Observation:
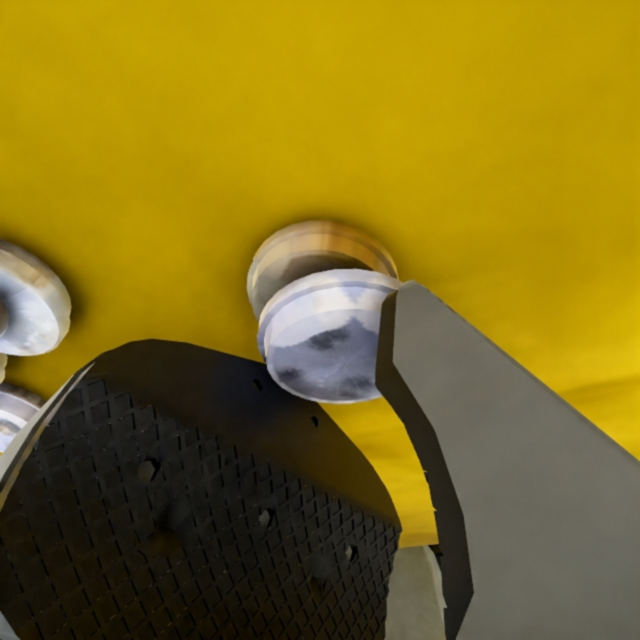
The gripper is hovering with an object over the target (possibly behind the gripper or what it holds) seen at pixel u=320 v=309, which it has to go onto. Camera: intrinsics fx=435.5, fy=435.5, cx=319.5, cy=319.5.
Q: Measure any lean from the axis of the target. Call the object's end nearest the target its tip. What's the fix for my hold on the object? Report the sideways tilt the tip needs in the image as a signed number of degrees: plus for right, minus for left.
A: 6°
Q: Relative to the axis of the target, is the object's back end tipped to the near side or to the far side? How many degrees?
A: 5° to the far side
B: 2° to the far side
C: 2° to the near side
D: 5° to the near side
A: A
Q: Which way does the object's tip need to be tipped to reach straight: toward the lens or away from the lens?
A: Away from the lens, by 5°.
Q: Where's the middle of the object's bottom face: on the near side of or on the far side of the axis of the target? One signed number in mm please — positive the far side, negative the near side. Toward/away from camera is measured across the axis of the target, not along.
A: 0
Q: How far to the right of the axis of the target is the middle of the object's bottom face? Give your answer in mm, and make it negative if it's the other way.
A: 4
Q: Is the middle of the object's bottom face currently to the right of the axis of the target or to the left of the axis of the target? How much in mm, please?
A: right, 4 mm
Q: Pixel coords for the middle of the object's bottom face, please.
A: (342, 328)
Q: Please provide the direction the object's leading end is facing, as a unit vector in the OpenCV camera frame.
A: [-0.02, -0.75, 0.67]
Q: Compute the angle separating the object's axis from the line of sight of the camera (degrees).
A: 50°
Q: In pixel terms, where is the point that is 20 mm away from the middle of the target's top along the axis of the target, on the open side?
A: (308, 409)
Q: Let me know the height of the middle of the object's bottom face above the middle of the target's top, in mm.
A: 5 mm
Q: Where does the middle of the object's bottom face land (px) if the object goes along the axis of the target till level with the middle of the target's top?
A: (343, 309)
